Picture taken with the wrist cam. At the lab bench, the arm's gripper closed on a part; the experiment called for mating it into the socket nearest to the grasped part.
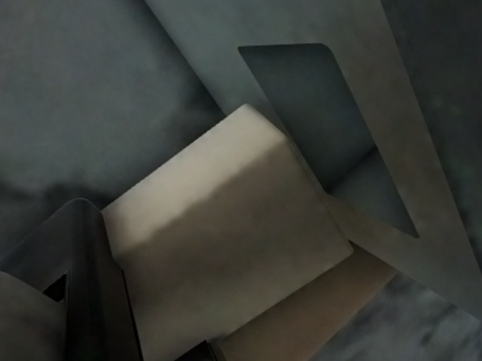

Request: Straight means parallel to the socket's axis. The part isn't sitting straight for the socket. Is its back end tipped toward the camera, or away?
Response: Away
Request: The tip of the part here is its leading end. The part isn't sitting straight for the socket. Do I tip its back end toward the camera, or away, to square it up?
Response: Toward
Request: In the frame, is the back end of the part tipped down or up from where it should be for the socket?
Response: up
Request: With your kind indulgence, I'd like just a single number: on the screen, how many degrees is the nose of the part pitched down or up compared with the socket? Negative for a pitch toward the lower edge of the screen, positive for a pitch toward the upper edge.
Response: -7.7°
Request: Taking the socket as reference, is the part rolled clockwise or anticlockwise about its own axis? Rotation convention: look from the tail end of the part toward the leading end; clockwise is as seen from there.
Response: clockwise
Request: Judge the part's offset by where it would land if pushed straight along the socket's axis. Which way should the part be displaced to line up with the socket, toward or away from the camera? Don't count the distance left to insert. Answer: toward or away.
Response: toward
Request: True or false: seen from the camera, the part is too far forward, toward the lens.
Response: False
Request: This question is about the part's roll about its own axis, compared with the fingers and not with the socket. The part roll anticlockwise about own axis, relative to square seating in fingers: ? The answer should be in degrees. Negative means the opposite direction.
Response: -3.3
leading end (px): [302, 177]
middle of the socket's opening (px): [326, 141]
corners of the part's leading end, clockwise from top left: [246, 99], [287, 134], [357, 253], [312, 204]
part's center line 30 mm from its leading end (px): [147, 285]
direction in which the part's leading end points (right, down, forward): [0.80, -0.58, -0.13]
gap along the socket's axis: 3 mm
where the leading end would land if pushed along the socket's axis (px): [317, 164]
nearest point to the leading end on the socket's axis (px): [309, 157]
